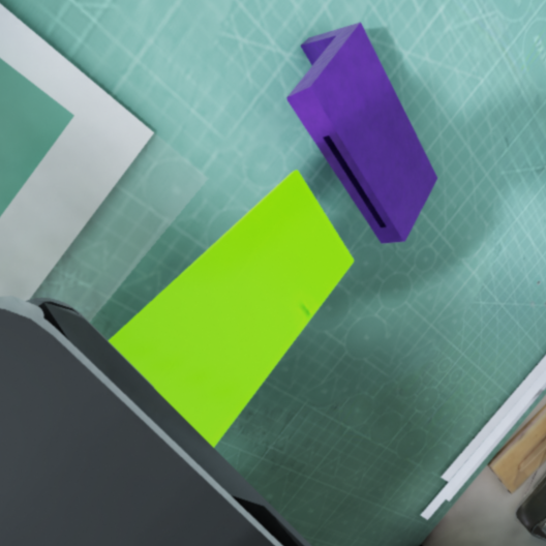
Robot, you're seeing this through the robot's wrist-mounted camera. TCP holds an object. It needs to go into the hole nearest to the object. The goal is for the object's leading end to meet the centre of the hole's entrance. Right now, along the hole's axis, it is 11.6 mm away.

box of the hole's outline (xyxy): [322, 135, 386, 227]
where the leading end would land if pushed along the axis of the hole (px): (336,199)

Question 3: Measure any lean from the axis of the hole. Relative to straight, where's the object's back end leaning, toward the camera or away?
It's leaning toward the camera.

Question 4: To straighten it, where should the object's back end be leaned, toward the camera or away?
It should be leaned away from the camera.
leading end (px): (325,217)

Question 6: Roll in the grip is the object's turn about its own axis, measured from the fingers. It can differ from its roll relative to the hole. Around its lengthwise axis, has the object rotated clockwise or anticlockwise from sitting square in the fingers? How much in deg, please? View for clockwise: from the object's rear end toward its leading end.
clockwise, 1°

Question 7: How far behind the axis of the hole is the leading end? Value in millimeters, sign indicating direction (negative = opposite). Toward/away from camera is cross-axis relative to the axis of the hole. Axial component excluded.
15.8

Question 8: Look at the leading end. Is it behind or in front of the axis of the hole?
behind
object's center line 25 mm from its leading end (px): (296,249)
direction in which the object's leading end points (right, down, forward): [0.51, -0.66, 0.55]
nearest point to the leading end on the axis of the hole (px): (345,204)

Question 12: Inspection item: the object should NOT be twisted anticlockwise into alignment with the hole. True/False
True

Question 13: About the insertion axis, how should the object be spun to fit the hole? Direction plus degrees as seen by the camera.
CW 6°

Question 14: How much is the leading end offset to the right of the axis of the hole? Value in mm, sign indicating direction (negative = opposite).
-4.1

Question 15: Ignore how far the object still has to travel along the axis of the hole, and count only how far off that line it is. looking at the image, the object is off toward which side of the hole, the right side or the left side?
the left side

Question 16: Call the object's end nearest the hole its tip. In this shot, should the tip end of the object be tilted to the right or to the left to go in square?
It should be tilted to the left.

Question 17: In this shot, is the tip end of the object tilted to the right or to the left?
It's tilted to the right.
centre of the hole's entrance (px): (356,185)
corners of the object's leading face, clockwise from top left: (293,171), (298,169), (354,260), (350,261)
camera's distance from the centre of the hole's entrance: 20.0 cm
